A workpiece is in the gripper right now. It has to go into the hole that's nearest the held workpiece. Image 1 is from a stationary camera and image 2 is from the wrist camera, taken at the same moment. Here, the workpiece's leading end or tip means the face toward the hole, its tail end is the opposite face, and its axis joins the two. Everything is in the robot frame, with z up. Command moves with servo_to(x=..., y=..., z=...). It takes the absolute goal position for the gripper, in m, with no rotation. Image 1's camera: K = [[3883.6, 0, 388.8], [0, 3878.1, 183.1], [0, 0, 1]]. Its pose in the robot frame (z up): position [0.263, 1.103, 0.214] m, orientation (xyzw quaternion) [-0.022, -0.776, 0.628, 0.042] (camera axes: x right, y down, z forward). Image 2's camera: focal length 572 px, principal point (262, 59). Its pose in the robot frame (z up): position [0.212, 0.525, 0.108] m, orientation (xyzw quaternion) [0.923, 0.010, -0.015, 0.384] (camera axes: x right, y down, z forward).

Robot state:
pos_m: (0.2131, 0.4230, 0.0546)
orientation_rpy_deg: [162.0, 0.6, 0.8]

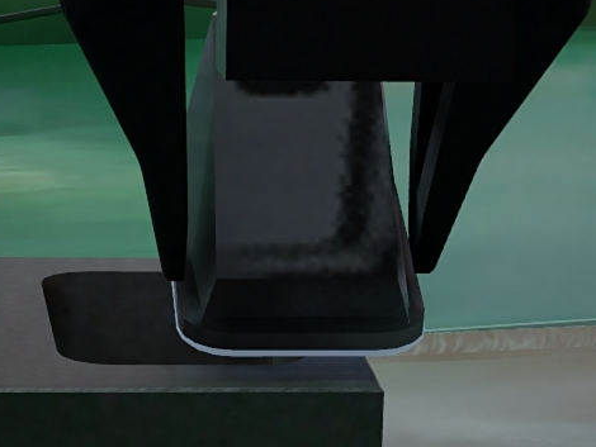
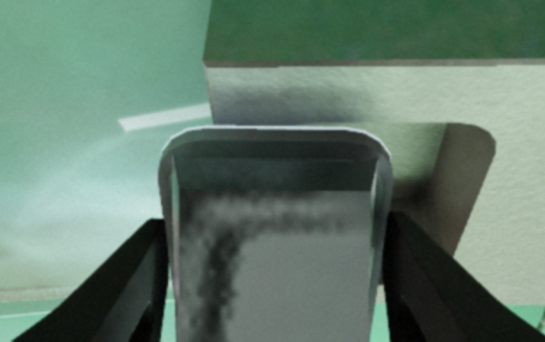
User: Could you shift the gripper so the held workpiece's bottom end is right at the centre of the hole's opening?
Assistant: servo_to(x=0.2347, y=0.4210, z=0.0450)
